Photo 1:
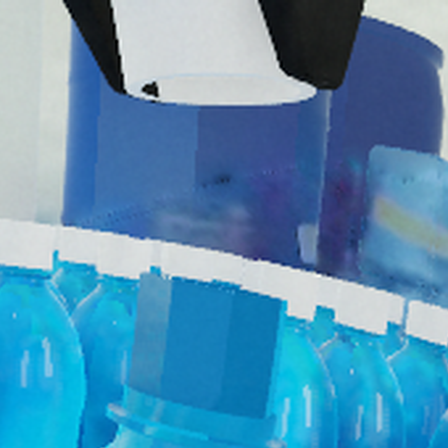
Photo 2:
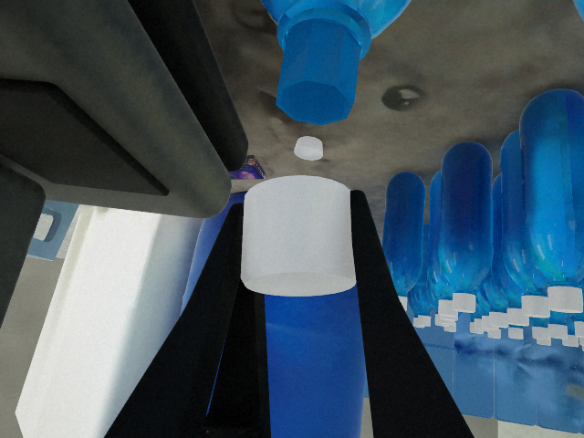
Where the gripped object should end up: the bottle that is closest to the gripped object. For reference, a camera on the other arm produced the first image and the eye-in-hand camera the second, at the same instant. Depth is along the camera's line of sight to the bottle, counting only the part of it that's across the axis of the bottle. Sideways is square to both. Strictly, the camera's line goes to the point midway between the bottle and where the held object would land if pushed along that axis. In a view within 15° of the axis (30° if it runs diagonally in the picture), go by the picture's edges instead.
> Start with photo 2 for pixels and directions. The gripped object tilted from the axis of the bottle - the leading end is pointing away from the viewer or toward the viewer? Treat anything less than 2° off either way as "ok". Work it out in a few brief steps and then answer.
Leading end at [298, 201]
20 mm back along its center line: [299, 270]
If it were straight, that would be at [288, 271]
The difference has a component of 1.2 px toward the viewer
At about 0.58 px/mm, that's 1.2 / 0.58 = 2.1 mm
Its tail end leans asin(2.1 / 20) = 6° that way, so its leading end points away from the viewer
So: away
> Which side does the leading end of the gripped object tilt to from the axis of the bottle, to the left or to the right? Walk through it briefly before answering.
Leading end at [298, 201]
20 mm back along its center line: [299, 270]
If it were straight, that would be at [288, 271]
The difference has a component of 11.2 px to the right
At about 3.77 px/mm, that's 11.2 / 3.77 = 3.0 mm
Its tail end leans asin(3.0 / 20) = 9° that way, so its leading end points to the left
So: left
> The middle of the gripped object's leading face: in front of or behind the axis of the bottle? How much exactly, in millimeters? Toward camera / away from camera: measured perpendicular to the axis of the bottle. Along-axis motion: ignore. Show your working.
Photo 2: leading end at [298, 201], bottle at [313, 103]
Photo 1: leading end at [220, 90], bottle at [215, 285]
Let g be the gap along the axis, d the offset away from photo 2's camera, and s the offset to the right in photo 2
s ≈ 0.0 mm
In photo 2 it looks 26.9 mm out along the axis: 0.83 g + 0.56 d = 26.9
In photo 1 it looks -1.8 mm across the axis (right is positive): 0.76 d - 0.65 s = -1.8
Solving: g = 34.0 mm, d = -2.4 mm
So: in front, 2.4 mm
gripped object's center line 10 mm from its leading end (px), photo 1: [212, 33]
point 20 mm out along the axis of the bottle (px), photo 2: [305, 160]
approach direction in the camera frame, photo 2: [0.15, -0.95, 0.29]
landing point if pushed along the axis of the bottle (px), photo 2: [314, 98]
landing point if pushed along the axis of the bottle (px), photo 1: [204, 283]
